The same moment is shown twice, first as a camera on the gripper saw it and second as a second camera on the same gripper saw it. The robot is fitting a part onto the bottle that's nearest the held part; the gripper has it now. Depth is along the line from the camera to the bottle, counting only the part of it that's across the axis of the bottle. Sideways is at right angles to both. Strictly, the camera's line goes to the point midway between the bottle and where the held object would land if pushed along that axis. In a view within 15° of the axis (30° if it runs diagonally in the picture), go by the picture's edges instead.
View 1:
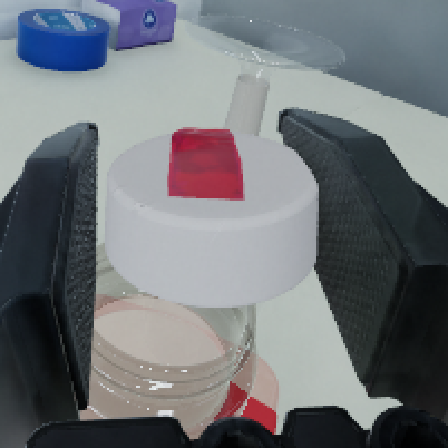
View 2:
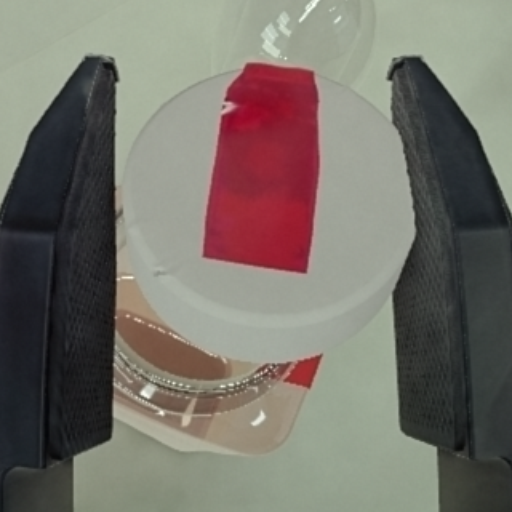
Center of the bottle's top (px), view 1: (165, 290)
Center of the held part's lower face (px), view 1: (209, 235)
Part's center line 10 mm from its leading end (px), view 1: (210, 189)
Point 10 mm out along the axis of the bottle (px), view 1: (173, 248)
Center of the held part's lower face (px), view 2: (267, 228)
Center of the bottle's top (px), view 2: (205, 277)
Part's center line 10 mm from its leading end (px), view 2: (271, 195)
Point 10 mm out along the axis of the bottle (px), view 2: (215, 258)
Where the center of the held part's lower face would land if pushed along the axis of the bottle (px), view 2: (253, 249)
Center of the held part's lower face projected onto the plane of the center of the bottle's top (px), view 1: (200, 274)
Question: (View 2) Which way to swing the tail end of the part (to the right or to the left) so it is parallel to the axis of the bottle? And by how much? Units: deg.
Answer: Right, 11 degrees
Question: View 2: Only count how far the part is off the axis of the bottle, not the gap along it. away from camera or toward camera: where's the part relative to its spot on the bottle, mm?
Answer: away from camera, 8.1 mm
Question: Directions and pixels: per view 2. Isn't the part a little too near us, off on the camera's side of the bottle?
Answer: No
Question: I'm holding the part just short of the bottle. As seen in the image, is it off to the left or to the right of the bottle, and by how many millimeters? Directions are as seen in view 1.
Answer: To the right, 6.0 mm
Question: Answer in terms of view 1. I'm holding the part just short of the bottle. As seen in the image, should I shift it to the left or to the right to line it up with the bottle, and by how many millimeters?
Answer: To the left, 6.0 mm
